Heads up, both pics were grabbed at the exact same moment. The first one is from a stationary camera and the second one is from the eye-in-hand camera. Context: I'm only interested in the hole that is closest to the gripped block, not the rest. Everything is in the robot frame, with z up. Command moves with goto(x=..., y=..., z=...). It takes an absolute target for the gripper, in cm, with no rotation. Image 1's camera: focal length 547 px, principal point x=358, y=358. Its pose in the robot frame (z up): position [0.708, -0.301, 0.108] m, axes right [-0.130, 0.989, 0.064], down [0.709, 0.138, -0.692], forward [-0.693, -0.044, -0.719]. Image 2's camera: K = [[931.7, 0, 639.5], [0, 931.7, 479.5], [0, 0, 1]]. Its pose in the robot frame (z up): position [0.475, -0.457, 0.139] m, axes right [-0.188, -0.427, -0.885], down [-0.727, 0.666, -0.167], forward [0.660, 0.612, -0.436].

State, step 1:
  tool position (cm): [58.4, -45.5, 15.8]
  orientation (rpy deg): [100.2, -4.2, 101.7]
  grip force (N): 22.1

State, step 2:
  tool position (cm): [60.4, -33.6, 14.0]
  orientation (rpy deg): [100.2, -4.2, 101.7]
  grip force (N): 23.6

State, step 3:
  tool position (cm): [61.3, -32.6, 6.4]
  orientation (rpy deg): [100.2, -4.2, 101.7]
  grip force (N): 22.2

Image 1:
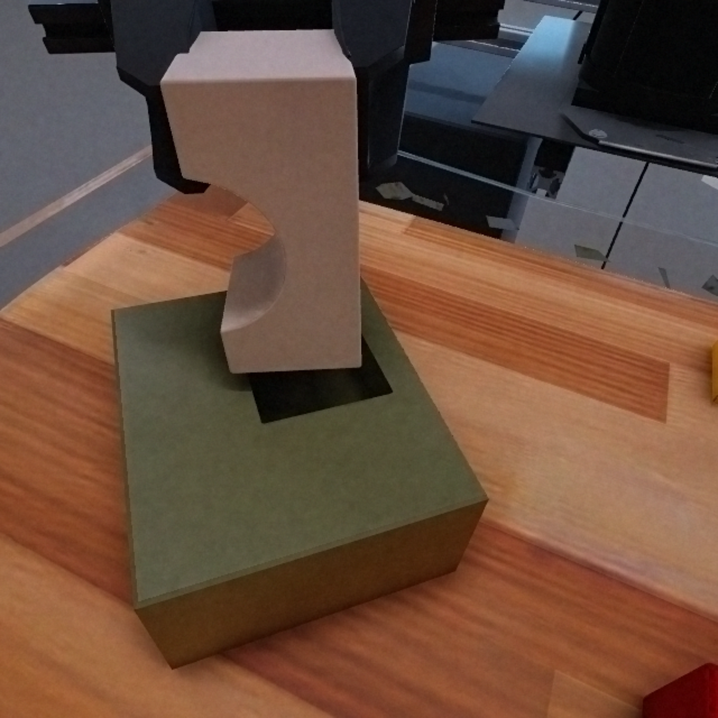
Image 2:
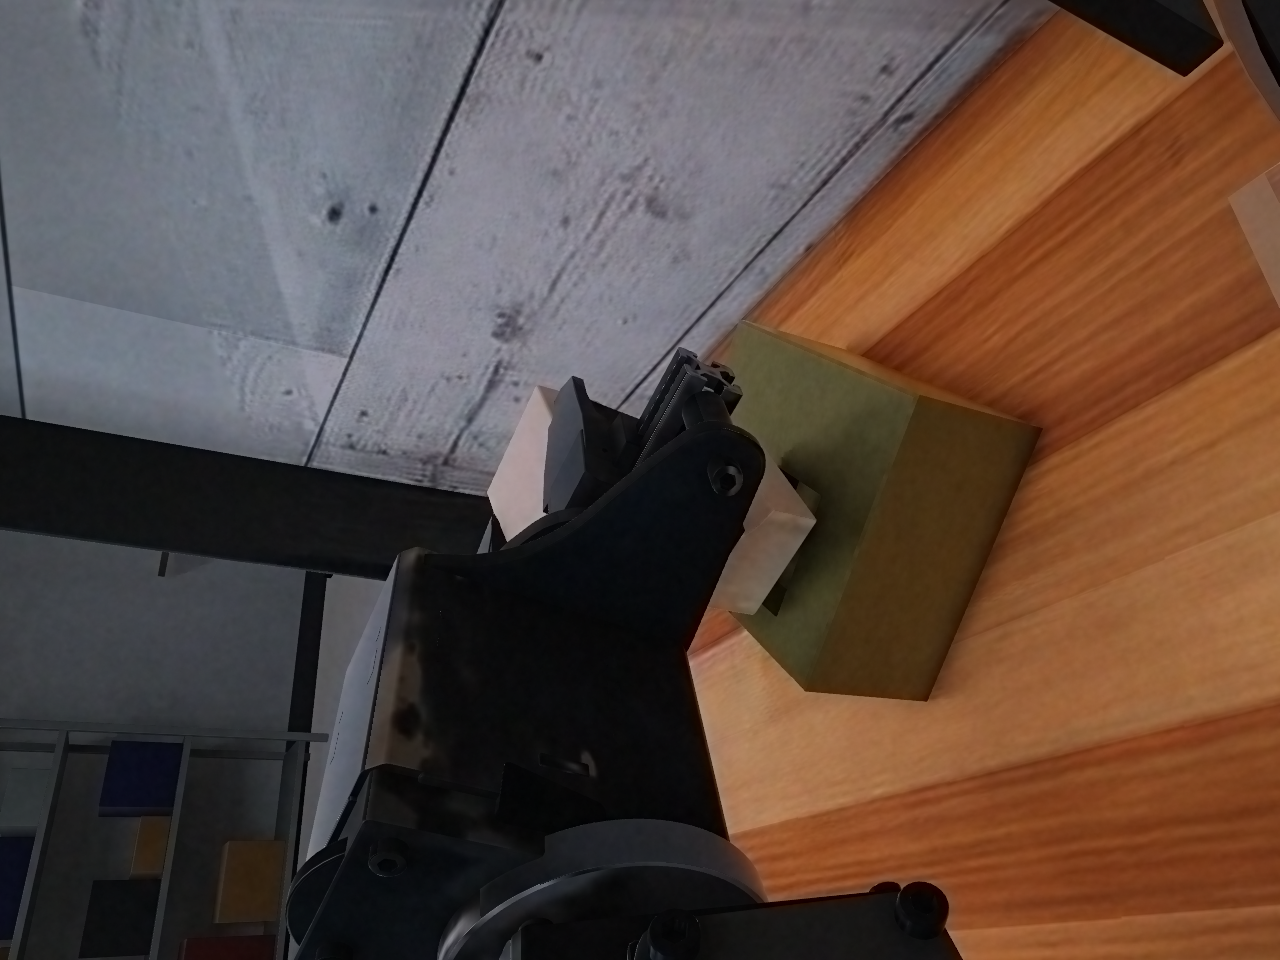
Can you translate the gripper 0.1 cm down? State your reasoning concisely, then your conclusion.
Now at [61.3, -32.6, 6.4]
Move by [0.0, 0.0, -0.1]
x: 61.3 + 0.0 = 61.3
y: -32.6 + 0.0 = -32.6
z: 6.4 - 0.1 = 6.3
So: goto(x=61.3, y=-32.6, z=6.3)
